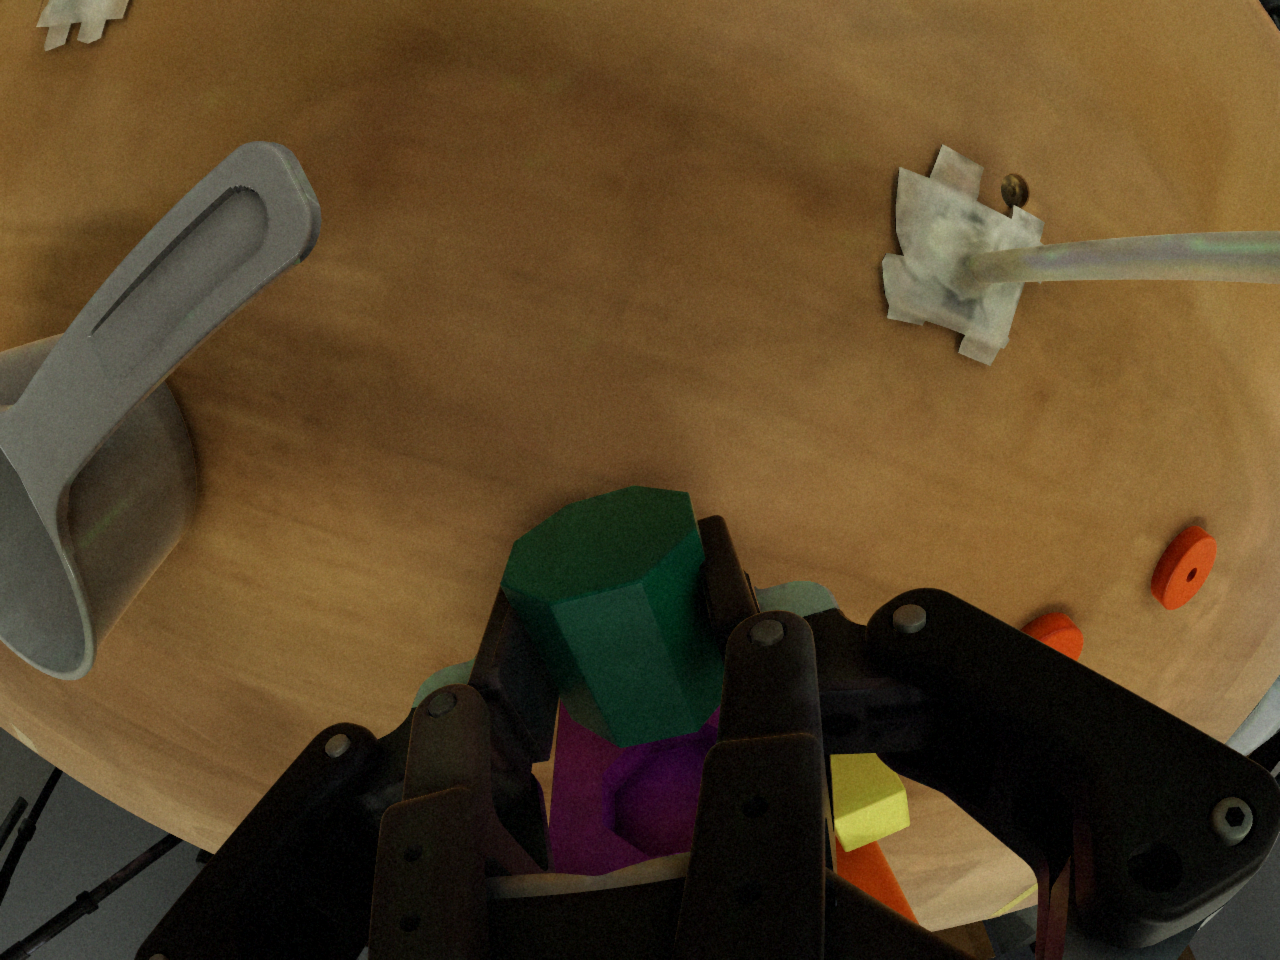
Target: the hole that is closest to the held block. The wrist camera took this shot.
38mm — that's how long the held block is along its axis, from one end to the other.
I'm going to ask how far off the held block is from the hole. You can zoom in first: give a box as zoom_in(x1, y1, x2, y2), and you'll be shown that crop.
zoom_in(440, 510, 890, 960)
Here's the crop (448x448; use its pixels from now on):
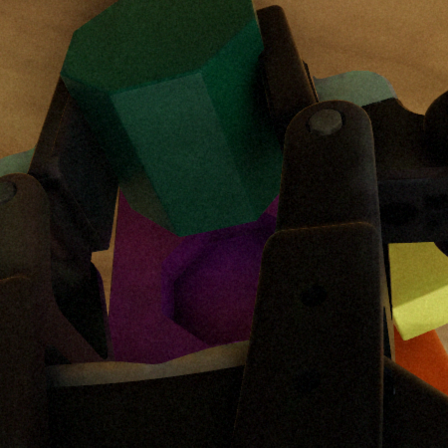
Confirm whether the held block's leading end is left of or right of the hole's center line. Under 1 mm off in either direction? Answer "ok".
Right
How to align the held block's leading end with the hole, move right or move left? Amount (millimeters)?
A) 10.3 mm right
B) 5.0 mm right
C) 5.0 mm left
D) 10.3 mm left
C
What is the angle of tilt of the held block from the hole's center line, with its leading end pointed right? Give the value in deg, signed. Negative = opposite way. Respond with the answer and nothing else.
0
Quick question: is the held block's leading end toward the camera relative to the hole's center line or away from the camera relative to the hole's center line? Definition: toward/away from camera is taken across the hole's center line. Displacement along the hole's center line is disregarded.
Away
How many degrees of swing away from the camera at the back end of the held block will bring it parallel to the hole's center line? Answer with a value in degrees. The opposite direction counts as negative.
-3
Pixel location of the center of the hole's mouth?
(236, 273)
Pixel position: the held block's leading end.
(213, 167)
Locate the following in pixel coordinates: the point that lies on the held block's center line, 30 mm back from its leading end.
(170, 59)
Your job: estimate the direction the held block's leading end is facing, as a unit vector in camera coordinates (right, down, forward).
[0.29, 0.88, 0.39]
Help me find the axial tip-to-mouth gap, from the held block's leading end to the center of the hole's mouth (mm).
29.3 mm
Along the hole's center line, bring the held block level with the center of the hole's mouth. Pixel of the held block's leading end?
(243, 240)
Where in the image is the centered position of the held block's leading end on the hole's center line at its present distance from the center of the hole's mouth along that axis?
(203, 203)
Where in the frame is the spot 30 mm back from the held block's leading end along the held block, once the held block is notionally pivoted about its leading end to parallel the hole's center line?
(172, 63)
